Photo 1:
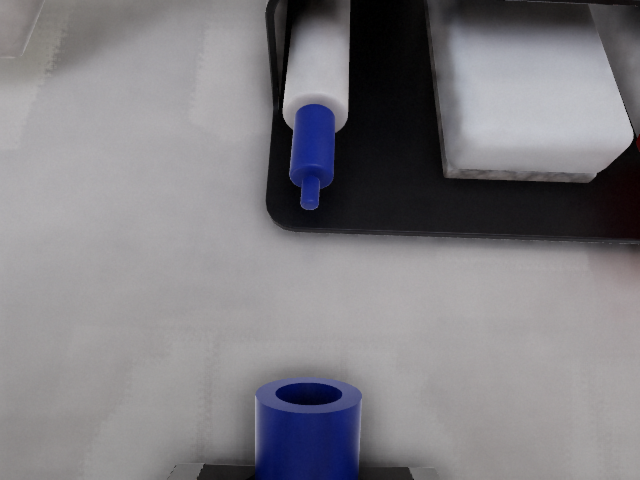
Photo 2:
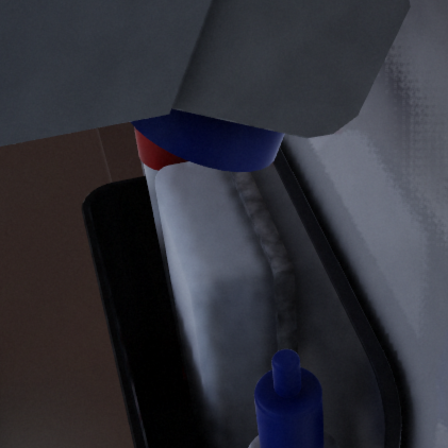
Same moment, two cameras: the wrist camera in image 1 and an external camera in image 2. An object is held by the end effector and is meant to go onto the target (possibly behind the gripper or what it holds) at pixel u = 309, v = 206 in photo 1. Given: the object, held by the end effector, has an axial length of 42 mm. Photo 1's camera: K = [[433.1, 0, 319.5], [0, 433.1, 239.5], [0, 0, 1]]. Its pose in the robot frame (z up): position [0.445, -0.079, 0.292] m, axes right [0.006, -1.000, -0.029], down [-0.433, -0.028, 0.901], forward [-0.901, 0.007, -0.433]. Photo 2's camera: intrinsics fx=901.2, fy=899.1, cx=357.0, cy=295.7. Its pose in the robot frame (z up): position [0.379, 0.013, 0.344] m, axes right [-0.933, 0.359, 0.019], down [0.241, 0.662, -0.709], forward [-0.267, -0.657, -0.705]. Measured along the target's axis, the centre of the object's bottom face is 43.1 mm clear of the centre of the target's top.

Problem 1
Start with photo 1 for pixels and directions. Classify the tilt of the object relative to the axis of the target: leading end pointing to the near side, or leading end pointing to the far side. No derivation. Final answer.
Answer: near side
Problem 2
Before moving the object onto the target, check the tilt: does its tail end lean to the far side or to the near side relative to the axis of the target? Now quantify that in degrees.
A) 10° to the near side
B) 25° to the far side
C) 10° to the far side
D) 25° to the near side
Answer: B
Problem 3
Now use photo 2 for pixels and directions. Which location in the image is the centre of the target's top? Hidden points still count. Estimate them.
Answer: [285, 357]
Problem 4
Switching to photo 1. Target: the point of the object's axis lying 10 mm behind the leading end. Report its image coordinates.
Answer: [307, 449]
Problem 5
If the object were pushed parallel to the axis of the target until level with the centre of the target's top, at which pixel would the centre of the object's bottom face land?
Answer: [316, 188]
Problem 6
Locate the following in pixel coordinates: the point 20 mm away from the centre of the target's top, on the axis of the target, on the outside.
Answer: [305, 286]
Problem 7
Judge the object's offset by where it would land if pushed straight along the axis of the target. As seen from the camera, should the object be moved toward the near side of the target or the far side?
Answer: far
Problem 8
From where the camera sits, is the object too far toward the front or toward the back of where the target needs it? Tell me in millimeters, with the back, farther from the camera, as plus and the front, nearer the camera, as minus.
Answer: -8 mm
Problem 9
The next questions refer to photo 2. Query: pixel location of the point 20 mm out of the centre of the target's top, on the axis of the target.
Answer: [280, 261]
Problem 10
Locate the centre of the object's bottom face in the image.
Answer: [201, 125]
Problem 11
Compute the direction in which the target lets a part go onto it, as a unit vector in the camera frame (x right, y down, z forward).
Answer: [-0.02, 0.71, 0.70]
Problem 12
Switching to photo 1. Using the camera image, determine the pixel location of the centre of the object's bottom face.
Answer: [308, 393]
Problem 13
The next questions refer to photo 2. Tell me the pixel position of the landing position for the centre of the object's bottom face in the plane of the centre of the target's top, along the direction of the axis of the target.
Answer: [230, 363]
